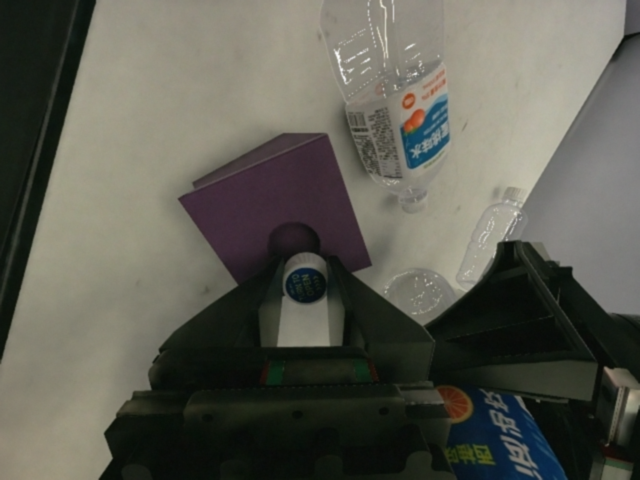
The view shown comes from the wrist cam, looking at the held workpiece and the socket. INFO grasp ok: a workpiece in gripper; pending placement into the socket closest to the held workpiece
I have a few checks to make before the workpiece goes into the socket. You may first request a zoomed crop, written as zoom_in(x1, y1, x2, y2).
zoom_in(250, 190, 390, 330)
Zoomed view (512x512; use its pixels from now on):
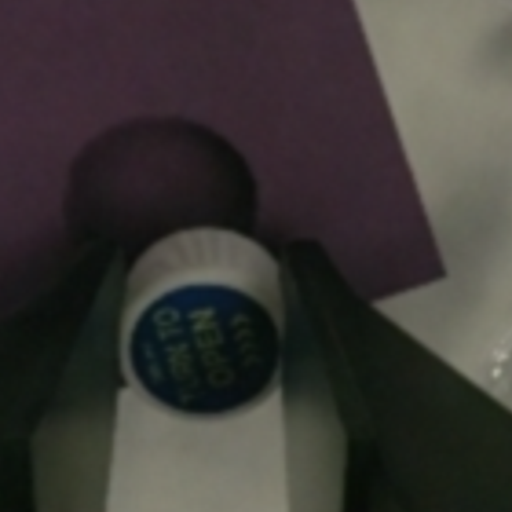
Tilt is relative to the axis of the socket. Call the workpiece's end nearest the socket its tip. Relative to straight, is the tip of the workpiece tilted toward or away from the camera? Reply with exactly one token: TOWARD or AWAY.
AWAY
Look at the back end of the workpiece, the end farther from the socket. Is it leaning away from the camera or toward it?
Toward it
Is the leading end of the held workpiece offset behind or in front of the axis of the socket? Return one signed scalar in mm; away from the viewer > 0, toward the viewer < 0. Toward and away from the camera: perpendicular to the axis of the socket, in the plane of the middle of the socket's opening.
17
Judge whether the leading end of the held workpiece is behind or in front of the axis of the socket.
behind
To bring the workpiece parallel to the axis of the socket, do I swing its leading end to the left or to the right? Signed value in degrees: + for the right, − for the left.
-0.5
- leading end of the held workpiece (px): (206, 303)
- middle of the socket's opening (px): (160, 206)
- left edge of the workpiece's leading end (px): (122, 299)
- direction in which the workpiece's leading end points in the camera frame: [-0.05, -0.35, 0.93]
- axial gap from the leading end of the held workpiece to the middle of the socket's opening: 4 mm
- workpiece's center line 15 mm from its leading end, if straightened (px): (205, 355)
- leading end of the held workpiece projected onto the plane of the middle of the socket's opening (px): (206, 290)
